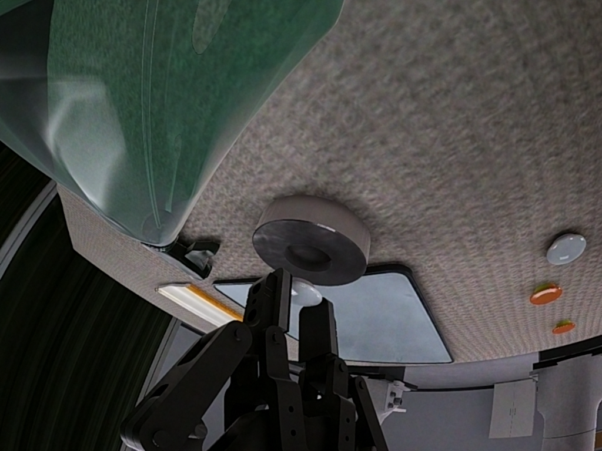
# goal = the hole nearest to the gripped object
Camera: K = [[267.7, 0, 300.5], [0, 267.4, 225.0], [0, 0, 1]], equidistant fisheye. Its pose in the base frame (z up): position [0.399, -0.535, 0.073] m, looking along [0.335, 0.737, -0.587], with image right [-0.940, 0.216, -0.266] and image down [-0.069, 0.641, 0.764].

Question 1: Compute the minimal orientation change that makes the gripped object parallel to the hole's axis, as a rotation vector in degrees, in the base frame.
[-1, 1, 0]
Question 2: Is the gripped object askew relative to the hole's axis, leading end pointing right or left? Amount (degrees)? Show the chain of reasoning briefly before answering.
Leading end at (299, 285)
10 mm back along its center line: (294, 300)
If it were straight, that would be at (294, 300)
The difference has a component of 0.2 px right
At about 1.76 px/mm, that's 0.2 / 1.76 = 0.1 mm
Its back end leans asin(0.1 / 10) = 1° that way, so its leading end points left
=> Left, 1°
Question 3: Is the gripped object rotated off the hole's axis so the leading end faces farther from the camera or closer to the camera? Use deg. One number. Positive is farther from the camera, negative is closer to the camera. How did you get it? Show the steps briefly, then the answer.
If it were straight, the gripped object would be seen about 66° from end-on
It's seen about 65° from end-on
Its back end leans 66 - 65 = 1° closer to the camera, so its leading end points farther from the camera
=> 1
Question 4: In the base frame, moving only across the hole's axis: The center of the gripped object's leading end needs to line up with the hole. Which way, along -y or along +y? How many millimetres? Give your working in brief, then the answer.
Move right ≈ 0.1 mm, along [-0.94, 0.35, 0.00]
Move farther from the camera ≈ -3.2 mm, along [0.35, 0.94, 0.00]
y: 0.1 × 0.35 + -3.2 × 0.94 = -3.0 mm
=> -y, 3.0 mm
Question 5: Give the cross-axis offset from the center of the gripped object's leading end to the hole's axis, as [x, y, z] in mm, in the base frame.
[-1.2, -3.0, 0.0]
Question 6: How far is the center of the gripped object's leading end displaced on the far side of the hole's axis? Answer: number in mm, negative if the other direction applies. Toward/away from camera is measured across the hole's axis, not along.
3.2
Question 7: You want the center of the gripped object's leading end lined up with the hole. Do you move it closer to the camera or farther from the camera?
Closer
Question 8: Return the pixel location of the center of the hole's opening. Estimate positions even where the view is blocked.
(307, 258)
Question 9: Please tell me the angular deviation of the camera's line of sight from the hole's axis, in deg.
60°
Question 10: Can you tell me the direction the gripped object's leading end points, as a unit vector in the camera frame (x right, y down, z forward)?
[0.25, -0.75, 0.61]
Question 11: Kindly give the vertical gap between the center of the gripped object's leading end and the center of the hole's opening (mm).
17.1 mm
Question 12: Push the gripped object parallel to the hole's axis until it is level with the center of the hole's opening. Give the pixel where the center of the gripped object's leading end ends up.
(306, 261)
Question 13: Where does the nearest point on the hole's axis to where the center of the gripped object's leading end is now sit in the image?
(300, 283)
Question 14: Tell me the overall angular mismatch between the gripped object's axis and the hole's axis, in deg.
2°
